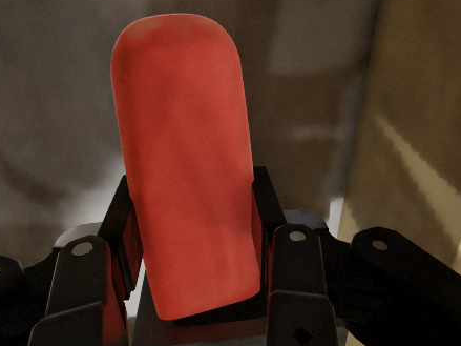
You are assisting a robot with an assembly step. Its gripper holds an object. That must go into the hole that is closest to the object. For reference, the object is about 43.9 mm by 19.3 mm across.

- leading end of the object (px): (207, 291)
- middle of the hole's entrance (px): (219, 300)
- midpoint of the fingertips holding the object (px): (197, 191)
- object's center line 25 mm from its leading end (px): (201, 246)
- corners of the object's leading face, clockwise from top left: (154, 288), (248, 262), (264, 294), (158, 326)
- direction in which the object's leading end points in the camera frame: [0.07, 0.88, 0.47]
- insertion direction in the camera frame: [0.05, 0.88, 0.48]
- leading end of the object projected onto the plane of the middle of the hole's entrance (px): (208, 301)
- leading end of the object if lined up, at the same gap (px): (218, 290)
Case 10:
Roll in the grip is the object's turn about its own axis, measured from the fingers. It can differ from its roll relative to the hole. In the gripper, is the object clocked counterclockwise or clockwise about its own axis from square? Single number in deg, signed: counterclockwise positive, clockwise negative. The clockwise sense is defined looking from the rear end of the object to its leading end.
12
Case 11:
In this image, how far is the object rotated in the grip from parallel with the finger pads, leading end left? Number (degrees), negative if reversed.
-3
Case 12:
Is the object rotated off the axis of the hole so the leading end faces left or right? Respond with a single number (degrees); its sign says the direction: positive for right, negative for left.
1
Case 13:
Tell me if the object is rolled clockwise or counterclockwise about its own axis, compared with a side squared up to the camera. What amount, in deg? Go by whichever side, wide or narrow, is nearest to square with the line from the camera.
6° counterclockwise
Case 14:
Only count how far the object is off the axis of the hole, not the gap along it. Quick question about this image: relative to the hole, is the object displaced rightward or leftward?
It's displaced leftward.
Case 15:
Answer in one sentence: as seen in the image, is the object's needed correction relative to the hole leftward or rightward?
Its needed correction is rightward.
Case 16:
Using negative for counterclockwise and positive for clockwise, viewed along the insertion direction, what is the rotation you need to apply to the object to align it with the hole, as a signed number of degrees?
+11°
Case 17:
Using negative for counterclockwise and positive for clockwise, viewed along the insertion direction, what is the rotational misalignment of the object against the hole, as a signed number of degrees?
-11°
